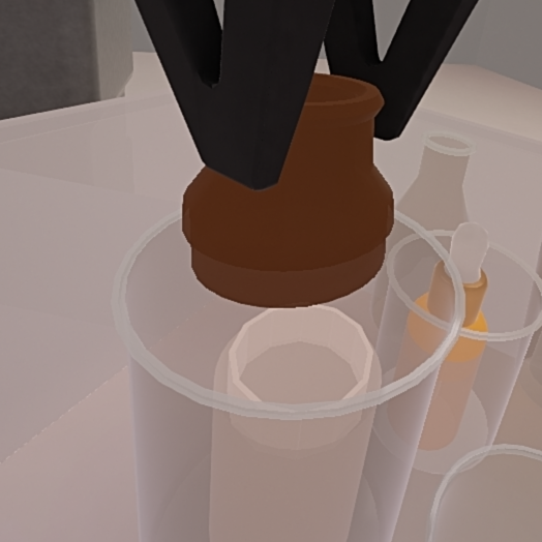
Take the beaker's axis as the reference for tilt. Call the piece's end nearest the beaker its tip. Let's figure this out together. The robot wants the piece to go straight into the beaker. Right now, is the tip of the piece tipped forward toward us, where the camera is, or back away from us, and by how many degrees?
Forward toward us, 4 degrees.

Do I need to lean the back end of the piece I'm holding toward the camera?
Yes.

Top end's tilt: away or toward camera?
away

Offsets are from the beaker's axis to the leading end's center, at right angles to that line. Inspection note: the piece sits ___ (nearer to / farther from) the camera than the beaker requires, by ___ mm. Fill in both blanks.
Nearer to, 3.0 mm

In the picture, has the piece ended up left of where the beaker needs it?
Yes

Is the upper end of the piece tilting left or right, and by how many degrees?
Left, 5 degrees

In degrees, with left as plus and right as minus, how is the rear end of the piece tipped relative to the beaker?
+5°

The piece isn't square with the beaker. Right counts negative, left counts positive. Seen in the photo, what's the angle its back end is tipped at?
5°
